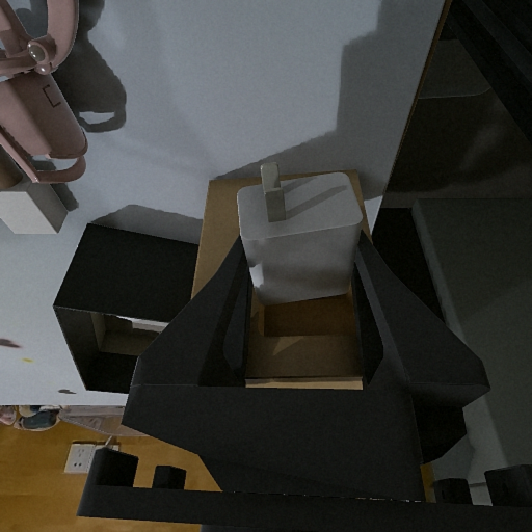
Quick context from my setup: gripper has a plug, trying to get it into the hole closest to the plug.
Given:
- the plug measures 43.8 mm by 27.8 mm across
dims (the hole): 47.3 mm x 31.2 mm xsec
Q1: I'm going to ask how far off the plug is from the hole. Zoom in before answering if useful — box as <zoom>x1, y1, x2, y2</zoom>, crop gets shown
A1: <zoom>180, 100, 440, 360</zoom>
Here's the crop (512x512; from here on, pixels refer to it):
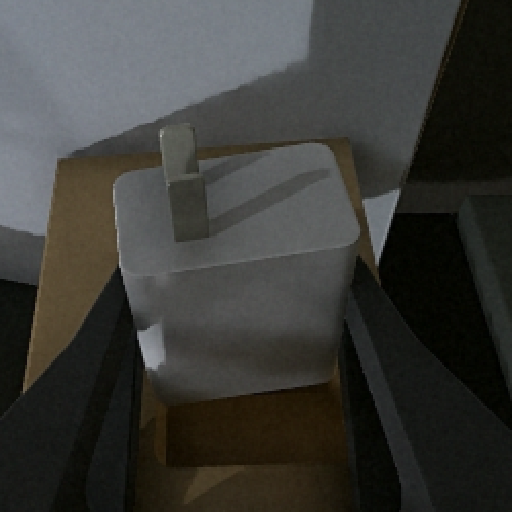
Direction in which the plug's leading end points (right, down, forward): [0.10, 0.56, 0.82]
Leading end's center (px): [237, 346]
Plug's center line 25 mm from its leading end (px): [234, 284]
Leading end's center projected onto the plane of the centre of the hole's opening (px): [237, 350]
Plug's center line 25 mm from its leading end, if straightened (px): [234, 283]
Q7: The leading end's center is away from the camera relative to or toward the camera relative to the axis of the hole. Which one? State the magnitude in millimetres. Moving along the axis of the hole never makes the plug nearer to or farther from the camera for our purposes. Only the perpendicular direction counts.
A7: 14.9 mm away
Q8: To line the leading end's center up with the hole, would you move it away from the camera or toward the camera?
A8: Toward
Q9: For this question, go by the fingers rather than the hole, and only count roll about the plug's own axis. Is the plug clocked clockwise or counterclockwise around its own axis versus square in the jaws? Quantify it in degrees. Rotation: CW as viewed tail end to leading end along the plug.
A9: 9 degrees counterclockwise
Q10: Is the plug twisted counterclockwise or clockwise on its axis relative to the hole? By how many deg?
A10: 7 degrees counterclockwise
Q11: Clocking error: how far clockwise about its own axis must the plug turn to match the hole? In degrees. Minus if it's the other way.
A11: 7
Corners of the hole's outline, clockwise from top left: [156, 351], [348, 342], [368, 461], [153, 468]
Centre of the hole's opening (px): [255, 402]
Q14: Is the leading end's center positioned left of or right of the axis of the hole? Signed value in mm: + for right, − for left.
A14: -4.1
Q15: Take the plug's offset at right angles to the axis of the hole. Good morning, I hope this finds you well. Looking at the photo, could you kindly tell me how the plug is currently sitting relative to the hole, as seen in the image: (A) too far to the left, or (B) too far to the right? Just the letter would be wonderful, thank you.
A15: A
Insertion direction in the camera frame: [0.10, 0.58, 0.81]
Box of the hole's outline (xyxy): [153, 342, 368, 468]
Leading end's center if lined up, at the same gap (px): [255, 399]
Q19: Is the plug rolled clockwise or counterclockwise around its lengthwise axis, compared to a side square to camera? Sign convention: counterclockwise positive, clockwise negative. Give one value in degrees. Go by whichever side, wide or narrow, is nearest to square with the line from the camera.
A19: 7
